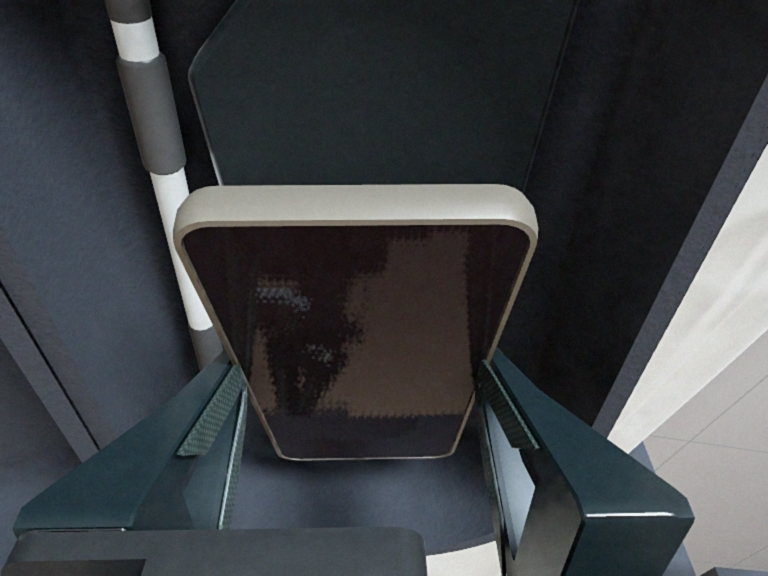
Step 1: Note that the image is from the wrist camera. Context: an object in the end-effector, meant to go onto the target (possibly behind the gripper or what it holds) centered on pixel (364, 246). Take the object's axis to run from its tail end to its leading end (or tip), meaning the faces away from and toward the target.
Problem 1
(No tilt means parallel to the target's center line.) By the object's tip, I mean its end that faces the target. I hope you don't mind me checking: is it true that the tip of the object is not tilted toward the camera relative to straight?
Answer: No

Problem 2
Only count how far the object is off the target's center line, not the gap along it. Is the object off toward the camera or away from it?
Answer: away

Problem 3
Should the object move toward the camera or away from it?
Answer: toward

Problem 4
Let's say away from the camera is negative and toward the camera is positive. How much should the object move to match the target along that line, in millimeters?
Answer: +27 mm
